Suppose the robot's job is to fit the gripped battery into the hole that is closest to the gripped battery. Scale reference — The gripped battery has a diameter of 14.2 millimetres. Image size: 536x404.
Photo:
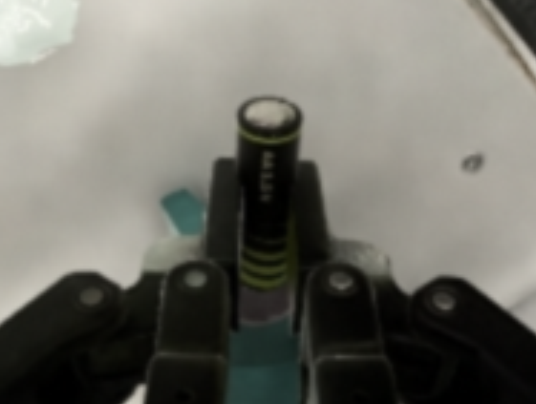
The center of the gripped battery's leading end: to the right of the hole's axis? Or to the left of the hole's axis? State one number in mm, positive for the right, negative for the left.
0.8
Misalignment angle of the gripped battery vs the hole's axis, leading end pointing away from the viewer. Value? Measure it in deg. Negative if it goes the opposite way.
5.1
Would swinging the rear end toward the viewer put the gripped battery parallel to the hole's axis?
no
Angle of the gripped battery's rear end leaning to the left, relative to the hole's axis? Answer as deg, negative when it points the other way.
-11.9
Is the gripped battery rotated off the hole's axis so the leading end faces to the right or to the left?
left
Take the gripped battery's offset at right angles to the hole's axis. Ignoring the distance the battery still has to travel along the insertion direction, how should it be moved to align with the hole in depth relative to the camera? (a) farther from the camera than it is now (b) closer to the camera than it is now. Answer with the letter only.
a
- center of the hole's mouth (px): [262, 296]
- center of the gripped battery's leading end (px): [260, 275]
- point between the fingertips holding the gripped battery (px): [263, 190]
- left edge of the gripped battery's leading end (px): [234, 278]
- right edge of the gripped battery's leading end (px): [285, 272]
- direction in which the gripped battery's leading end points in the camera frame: [-0.04, 0.86, 0.50]
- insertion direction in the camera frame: [0.18, 0.87, 0.45]
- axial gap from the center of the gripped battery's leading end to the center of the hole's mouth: 10.7 mm
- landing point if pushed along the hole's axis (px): [267, 303]
